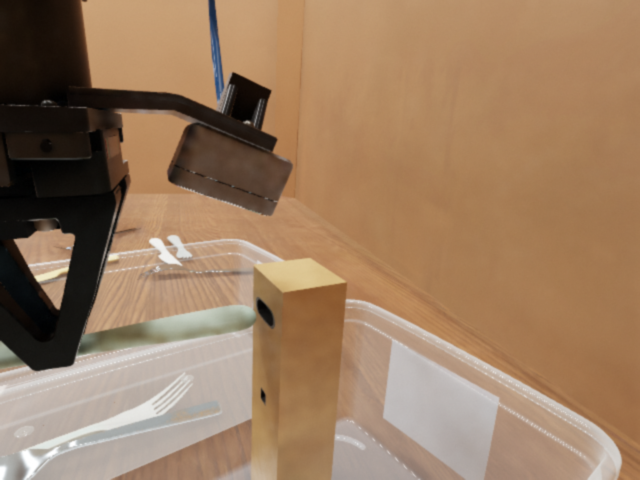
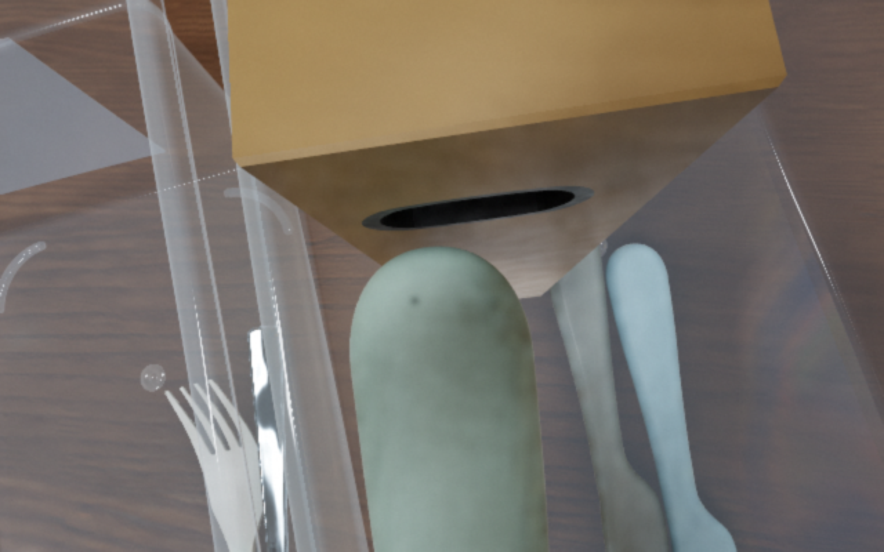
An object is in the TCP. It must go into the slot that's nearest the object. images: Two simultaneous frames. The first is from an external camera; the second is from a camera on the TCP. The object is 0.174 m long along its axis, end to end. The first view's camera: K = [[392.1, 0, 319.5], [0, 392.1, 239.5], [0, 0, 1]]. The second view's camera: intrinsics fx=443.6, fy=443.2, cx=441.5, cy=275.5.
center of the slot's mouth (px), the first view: (264, 312)
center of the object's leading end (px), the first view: (255, 314)
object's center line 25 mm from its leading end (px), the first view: (208, 322)
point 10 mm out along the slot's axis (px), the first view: (246, 315)
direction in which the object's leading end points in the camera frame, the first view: [0.87, -0.08, 0.49]
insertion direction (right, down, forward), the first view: [0.87, -0.08, 0.48]
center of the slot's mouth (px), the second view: (475, 210)
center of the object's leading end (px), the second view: (427, 247)
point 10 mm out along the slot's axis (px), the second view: (485, 293)
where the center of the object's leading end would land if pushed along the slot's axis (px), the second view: (425, 225)
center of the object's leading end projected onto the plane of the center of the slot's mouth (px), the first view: (260, 313)
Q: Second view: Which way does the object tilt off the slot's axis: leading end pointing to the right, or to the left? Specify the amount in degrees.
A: 0.4 deg left
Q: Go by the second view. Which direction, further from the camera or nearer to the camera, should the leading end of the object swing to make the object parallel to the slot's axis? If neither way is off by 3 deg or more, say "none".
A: none
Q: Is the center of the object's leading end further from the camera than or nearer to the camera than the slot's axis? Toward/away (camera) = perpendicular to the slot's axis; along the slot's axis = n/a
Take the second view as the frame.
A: further
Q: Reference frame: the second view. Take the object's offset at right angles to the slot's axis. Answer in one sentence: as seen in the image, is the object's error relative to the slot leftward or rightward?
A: Its error is leftward.
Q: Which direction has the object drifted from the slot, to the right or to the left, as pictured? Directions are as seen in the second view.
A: It has drifted to the left.
